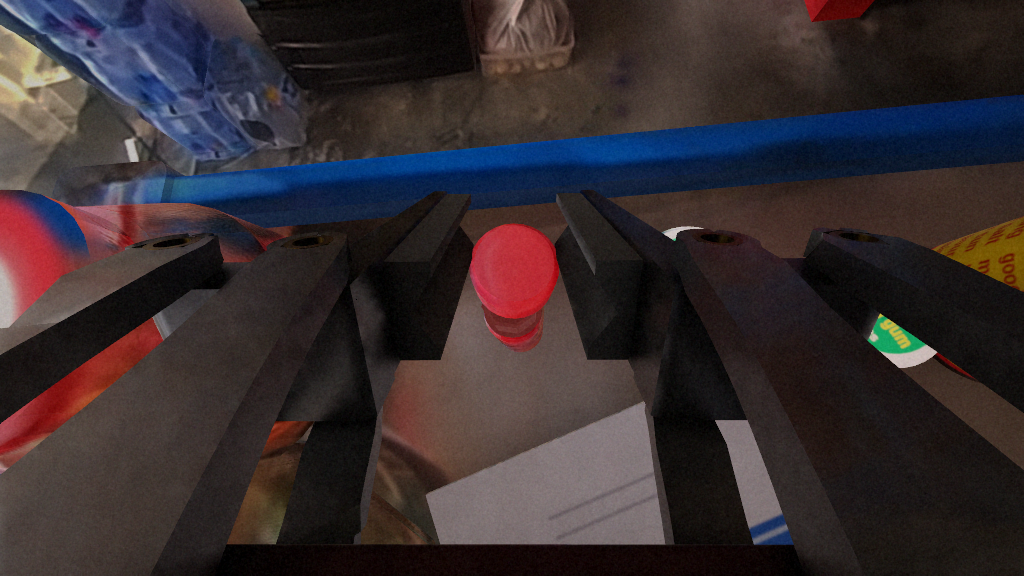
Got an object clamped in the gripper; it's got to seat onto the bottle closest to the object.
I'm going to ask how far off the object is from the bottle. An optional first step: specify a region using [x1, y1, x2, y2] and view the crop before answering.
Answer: [450, 240, 570, 360]
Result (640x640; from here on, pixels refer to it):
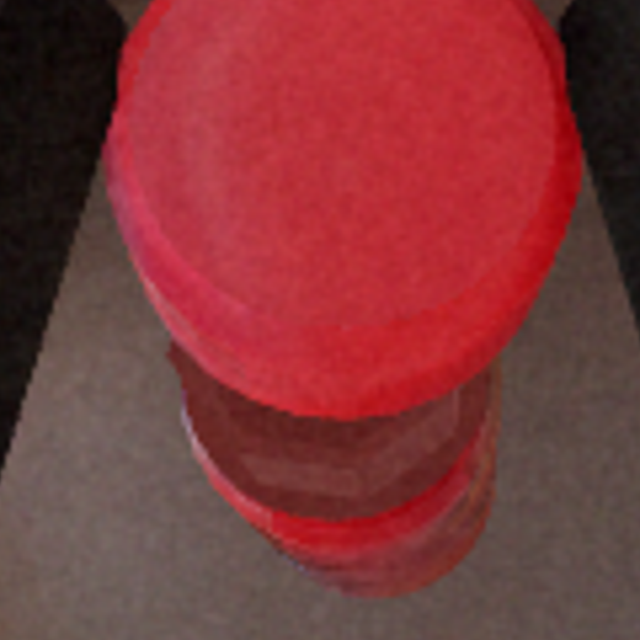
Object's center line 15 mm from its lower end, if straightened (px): [326, 142]
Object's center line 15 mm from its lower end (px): [342, 142]

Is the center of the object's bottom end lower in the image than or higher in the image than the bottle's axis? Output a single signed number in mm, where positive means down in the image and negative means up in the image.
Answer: -3.7
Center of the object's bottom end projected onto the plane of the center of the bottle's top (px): [358, 272]

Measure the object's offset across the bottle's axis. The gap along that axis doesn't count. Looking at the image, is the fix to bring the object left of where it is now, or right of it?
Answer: The fix is to bring it left.

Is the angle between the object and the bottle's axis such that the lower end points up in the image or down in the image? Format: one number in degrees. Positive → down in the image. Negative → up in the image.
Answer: 0.0

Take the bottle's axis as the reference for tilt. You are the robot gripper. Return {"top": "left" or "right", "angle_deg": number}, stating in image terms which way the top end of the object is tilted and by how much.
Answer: {"top": "right", "angle_deg": 3.7}

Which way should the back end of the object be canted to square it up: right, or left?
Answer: It should be canted left.

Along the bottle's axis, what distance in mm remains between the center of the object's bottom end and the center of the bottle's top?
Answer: Hard to tell from nearly end-on: roughly 11 to 27 mm. A look from the side would settle it.
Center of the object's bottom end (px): [342, 209]
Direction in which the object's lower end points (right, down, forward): [0.01, 0.25, 0.97]
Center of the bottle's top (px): [317, 319]
